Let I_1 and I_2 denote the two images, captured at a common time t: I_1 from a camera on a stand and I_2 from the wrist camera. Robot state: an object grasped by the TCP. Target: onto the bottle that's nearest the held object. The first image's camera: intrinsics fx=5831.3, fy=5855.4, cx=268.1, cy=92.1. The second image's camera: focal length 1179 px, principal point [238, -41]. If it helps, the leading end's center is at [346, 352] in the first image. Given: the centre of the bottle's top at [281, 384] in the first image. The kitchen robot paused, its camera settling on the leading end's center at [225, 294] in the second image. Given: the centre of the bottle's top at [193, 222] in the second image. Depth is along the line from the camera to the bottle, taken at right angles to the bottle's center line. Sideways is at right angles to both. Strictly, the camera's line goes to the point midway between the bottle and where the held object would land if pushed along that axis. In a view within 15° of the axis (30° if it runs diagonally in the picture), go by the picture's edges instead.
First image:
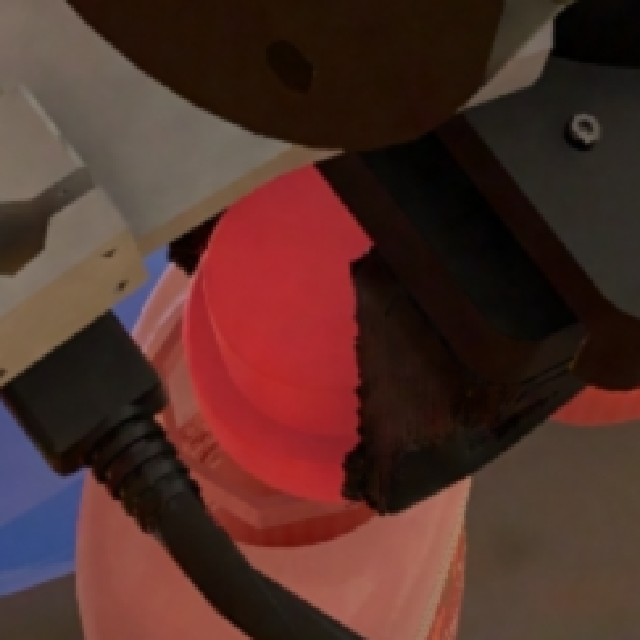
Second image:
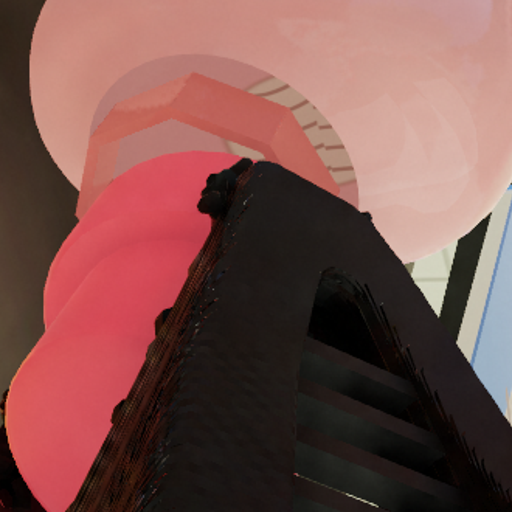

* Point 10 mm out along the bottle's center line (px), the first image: [281, 358]
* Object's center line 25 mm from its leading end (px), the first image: [328, 276]
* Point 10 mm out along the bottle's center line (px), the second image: [161, 278]
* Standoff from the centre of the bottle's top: 3.7 mm
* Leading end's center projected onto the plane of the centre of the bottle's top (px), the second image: [236, 273]
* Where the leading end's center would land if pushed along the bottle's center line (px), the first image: [345, 361]

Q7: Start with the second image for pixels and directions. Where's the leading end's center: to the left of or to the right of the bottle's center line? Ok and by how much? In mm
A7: Right, 7.0 mm

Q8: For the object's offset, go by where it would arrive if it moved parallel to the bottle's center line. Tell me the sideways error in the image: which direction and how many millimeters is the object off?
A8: Right, 7.0 mm

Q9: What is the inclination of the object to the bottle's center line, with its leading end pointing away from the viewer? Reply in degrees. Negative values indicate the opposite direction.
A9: 5

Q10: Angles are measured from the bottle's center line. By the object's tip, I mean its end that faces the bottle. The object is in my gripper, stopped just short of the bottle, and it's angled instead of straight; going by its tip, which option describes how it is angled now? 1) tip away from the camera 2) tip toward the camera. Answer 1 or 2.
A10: 1

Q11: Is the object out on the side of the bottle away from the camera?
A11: Yes

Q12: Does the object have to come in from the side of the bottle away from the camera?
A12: Yes

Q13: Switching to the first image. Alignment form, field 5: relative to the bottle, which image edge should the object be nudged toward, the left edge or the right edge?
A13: Left edge

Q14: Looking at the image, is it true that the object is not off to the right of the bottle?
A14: No

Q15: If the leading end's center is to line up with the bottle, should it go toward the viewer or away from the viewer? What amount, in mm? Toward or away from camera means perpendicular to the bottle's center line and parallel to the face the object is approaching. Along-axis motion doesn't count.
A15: Toward, 2.9 mm

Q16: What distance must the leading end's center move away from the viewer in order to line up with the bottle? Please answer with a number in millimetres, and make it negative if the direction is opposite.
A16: -2.9
